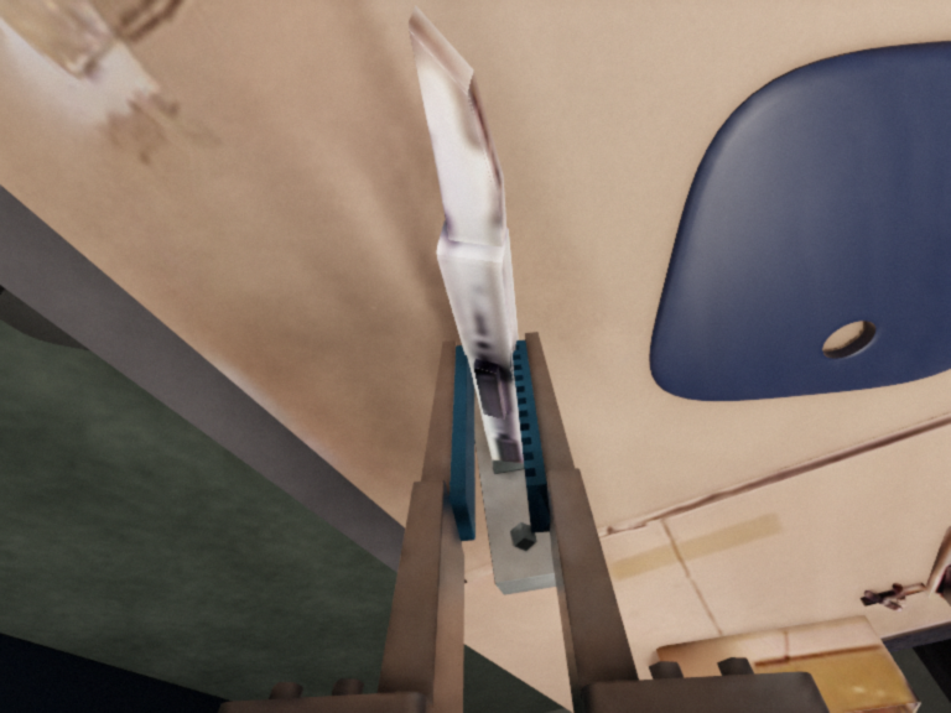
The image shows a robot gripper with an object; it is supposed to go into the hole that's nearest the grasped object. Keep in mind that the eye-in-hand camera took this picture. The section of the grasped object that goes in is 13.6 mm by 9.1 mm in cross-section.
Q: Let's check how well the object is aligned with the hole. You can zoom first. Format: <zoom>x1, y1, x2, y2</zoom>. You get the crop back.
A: <zoom>450, 360, 580, 490</zoom>
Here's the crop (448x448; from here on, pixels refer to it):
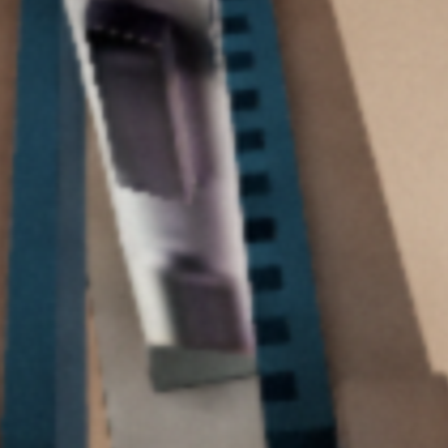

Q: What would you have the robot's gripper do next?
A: Turn the object 17° anticlockwise, as seen from its rear end. Then guide it straight in.

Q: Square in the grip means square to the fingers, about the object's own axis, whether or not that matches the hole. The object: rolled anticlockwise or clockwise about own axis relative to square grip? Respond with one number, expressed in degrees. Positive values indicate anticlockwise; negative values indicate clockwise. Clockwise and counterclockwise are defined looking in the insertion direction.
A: -13

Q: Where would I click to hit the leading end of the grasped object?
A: (207, 318)

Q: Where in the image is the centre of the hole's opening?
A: (207, 340)

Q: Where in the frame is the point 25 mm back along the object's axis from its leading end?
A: (195, 240)

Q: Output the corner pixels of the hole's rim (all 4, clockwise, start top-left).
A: (138, 309), (260, 287), (277, 372), (152, 394)

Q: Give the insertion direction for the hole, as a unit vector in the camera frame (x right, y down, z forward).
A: [0.13, 0.51, 0.85]

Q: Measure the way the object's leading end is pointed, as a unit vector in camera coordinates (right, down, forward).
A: [0.11, 0.50, 0.86]

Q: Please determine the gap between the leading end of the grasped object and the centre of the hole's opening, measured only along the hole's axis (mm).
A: 6.8 mm

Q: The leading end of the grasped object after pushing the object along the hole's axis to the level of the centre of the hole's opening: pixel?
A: (211, 337)

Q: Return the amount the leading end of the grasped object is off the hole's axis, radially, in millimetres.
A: 0.7 mm
